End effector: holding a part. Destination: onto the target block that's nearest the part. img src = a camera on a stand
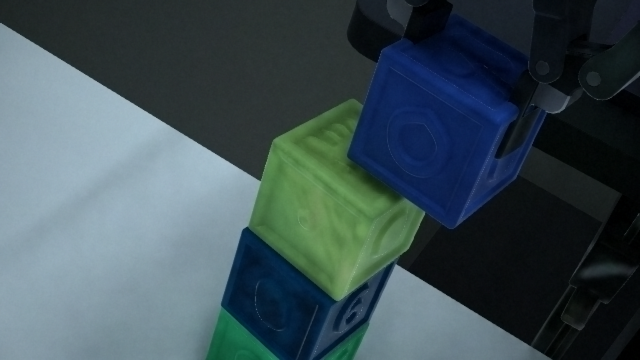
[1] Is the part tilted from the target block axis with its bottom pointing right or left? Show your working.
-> Bottom at (431, 169)
50 mm back along its center line: (471, 70)
If it were straight, that would be at (474, 74)
The difference has a component of 3.7 px left
At about 2.63 px/mm, that's 3.7 / 2.63 = 1.4 mm
Its top leans asin(1.4 / 50) = 2° that way, so its bottom points right
Answer: Right
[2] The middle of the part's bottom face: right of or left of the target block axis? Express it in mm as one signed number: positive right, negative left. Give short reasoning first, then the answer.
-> Bottom at (431, 169), target block at (362, 151)
Gap along the axis ≈ 3.4 mm
Pushed straight on, it lands at (429, 175)
Its miss has a component of 70.7 px right
Scale that way ≈ 2.41 px/mm
Offset = 70.7 / 2.41 = 29.3 mm
Answer: 29.3
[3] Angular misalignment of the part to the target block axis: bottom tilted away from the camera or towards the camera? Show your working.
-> Bottom at (431, 169)
50 mm back along its center line: (471, 70)
If it were straight, that would be at (474, 74)
The difference has a component of 2.8 px away from the camera
At about 1.38 px/mm, that's 2.8 / 1.38 = 2.0 mm
Its top leans asin(2.0 / 50) = 2° that way, so its bottom points towards the camera
Answer: Towards
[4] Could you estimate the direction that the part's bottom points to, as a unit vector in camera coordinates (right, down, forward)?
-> [-0.24, 0.75, 0.61]
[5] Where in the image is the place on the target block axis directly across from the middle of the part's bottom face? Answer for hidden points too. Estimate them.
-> (364, 145)
